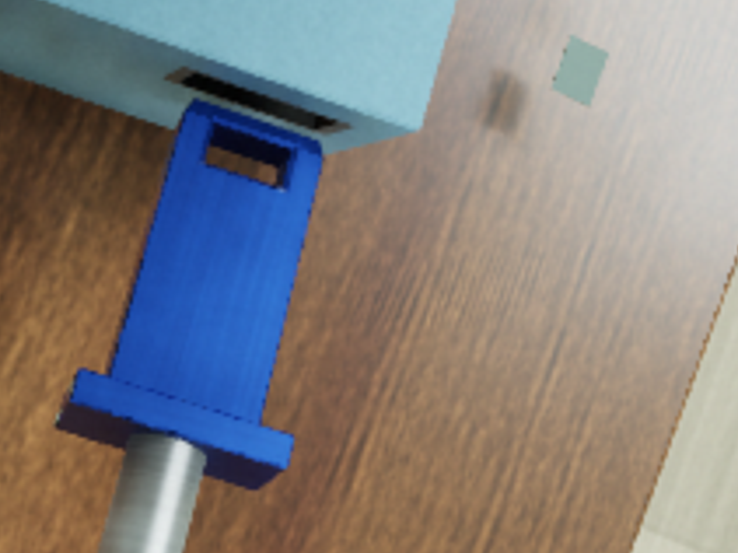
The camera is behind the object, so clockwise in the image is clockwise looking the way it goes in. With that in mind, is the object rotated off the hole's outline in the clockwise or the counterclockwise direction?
It's rotated off in the counterclockwise direction.

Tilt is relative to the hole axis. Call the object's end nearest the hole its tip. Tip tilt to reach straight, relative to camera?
18° toward the camera.

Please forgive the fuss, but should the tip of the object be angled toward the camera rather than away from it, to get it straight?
Yes

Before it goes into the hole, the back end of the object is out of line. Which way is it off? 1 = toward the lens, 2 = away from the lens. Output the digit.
1
